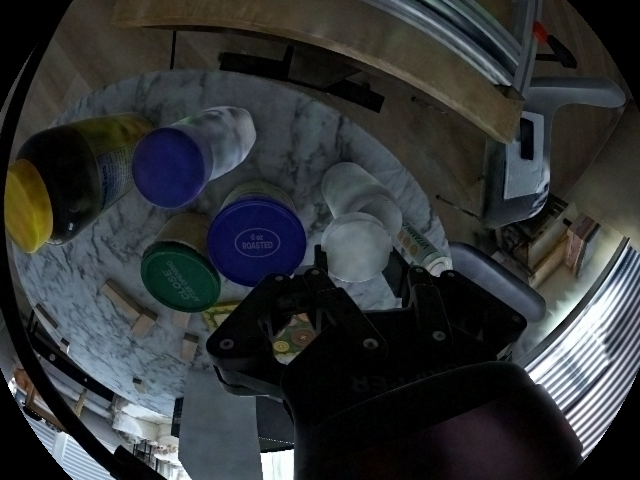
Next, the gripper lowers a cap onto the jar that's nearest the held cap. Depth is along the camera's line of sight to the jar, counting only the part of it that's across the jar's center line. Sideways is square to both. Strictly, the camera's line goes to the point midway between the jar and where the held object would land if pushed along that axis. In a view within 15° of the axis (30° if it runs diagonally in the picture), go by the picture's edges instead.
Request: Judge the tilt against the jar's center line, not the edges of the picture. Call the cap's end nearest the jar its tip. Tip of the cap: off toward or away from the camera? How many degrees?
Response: Away, 9°
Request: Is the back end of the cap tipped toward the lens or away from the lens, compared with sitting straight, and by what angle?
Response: Toward the lens, 9°
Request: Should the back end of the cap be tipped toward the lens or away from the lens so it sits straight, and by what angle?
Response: Away from the lens, 9°
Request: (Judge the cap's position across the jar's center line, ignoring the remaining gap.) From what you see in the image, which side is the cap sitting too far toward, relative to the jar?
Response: The left
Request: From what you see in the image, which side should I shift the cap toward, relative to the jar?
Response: The right
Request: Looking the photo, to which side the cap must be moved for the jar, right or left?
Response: Right
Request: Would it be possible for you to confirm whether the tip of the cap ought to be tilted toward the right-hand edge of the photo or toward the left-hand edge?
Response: It ought to be tilted toward the left-hand edge.
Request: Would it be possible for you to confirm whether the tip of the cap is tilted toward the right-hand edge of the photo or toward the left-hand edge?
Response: It is tilted toward the right-hand edge.
